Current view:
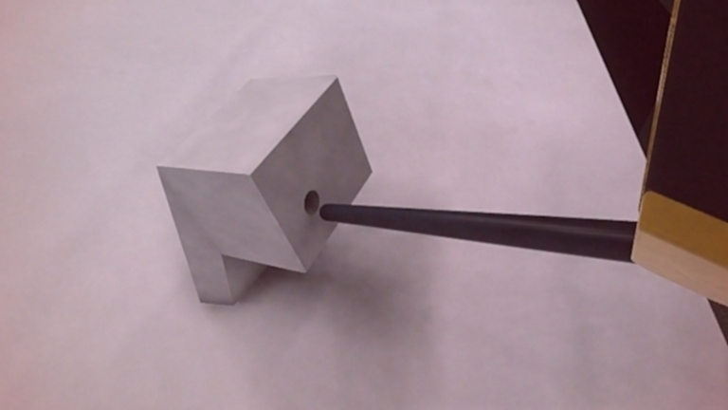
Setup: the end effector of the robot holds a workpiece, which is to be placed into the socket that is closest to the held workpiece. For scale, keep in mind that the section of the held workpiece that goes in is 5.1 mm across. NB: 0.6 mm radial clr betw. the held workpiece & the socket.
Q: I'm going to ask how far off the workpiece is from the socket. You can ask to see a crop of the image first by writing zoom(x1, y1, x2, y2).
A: zoom(280, 150, 410, 280)
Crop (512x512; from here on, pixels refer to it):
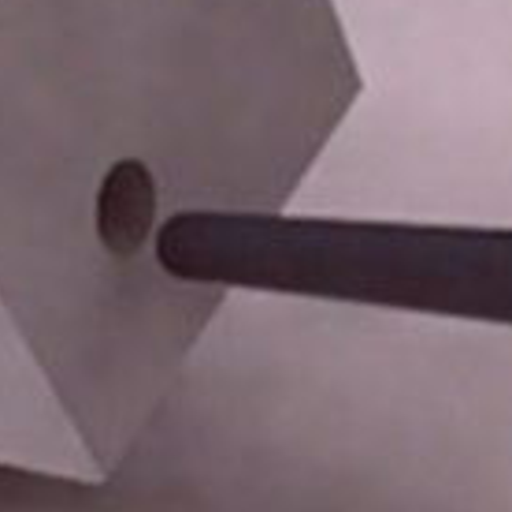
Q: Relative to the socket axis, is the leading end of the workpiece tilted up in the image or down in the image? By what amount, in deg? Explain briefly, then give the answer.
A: Leading end at (163, 243)
10 mm back along its center line: (293, 256)
If it were straight, that would be at (296, 261)
The difference has a component of 4.9 px up in the image
At about 16.61 px/mm, that's 4.9 / 16.61 = 0.3 mm
Its back end leans asin(0.3 / 10) = 2° that way, so its leading end points down in the image
So: Down, 2 deg
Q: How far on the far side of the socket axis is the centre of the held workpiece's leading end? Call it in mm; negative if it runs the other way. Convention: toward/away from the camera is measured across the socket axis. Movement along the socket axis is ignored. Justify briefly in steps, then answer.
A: Leading end at (163, 243), socket at (126, 207)
Gap along the axis ≈ 2.2 mm
Pushed straight in, it lands at (136, 239)
Its miss has a component of 14.4 px away from the camera
Scale that way ≈ 9.53 px/mm
Offset = 14.4 / 9.53 = 1.5 mm
So: +1.5
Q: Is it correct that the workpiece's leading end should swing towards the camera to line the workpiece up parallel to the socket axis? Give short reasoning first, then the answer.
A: If it were straight, the workpiece would be seen about 54° from end-on
It's seen about 52° from end-on
Its back end leans 54 - 52 = 2° towards the camera, so its leading end points away from the camera
So: Yes
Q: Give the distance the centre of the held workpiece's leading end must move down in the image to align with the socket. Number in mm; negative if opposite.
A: -1.9
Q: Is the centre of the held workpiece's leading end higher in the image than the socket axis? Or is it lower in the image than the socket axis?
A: Lower
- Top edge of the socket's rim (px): (132, 157)
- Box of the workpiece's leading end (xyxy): [142, 209, 184, 276]
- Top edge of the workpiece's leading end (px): (167, 209)
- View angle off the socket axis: 53 deg
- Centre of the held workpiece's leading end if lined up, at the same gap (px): (153, 210)
